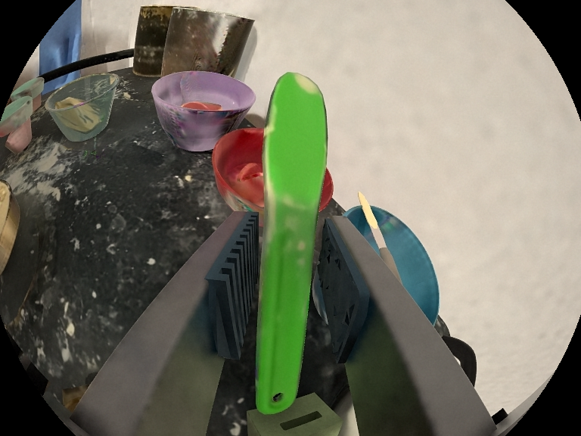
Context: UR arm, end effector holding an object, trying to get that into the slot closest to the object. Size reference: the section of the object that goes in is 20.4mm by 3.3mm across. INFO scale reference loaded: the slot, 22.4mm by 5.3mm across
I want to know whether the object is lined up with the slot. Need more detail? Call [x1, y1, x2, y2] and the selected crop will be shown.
[170, 236, 370, 436]
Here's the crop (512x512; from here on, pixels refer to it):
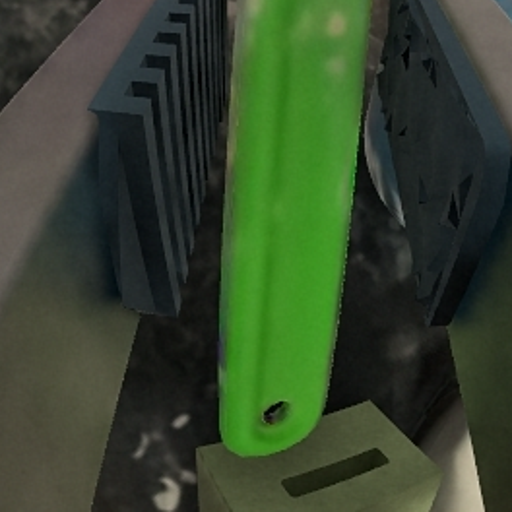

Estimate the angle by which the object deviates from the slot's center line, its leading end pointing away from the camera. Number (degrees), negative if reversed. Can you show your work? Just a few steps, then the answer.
Leading end at (272, 448)
50 mm back along its center line: (291, 215)
If it were straight, that would be at (290, 224)
The difference has a component of 9.2 px further from the camera
At about 3.1 px/mm, that's 9.2 / 3.1 = 3.0 mm
Its rear end leans asin(3.0 / 50) = 3° that way, so its leading end points nearer to the camera
So: -3

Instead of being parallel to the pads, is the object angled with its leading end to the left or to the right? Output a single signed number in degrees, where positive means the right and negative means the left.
-2

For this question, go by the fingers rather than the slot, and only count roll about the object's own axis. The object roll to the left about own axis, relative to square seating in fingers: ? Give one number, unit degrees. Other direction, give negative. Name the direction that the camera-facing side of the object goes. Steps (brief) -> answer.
Across its leading end, its midline runs from (242, 457) to (300, 438)
Square in the fingers, that would run from (238, 445) to (305, 450)
So it's rolled about 33° to the right
So: -33

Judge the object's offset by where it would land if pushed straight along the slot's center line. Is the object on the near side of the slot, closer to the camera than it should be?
Yes

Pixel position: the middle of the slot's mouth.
(336, 472)

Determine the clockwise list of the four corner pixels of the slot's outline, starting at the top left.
(278, 480), (377, 446), (391, 462), (291, 498)

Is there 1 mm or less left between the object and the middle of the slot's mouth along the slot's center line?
no

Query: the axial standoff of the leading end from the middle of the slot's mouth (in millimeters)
12.6

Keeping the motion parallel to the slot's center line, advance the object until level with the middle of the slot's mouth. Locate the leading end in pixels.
(268, 484)
